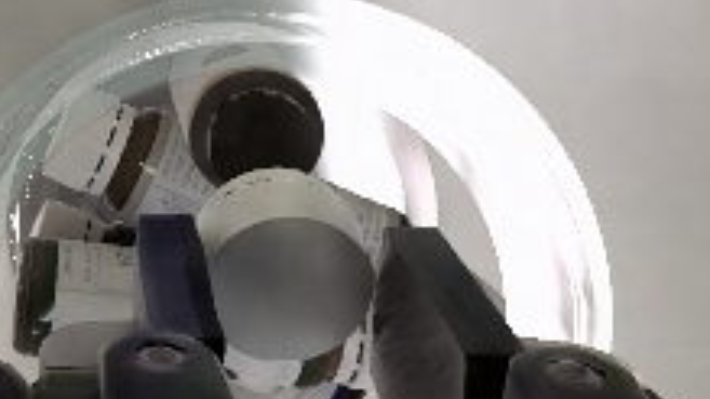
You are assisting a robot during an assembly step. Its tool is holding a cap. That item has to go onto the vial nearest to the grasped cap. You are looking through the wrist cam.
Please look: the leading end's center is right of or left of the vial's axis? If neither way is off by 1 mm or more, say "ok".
left
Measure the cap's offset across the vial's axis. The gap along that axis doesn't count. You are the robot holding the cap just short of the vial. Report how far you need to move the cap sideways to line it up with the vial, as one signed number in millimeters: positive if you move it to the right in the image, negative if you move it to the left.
+5.4 mm
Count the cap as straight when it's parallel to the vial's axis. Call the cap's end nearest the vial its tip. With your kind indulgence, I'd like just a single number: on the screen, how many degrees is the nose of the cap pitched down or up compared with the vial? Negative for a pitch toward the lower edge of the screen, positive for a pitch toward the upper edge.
+12.4°
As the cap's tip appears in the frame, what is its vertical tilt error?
Tip tilted up
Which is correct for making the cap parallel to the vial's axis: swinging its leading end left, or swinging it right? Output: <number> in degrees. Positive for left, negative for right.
-0.7
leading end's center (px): [272, 237]
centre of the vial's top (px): [263, 147]
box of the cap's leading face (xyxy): [194, 168, 351, 303]
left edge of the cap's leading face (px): [193, 236]
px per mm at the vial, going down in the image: 5.7
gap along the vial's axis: 50.4 mm
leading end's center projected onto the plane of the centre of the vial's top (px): [231, 148]
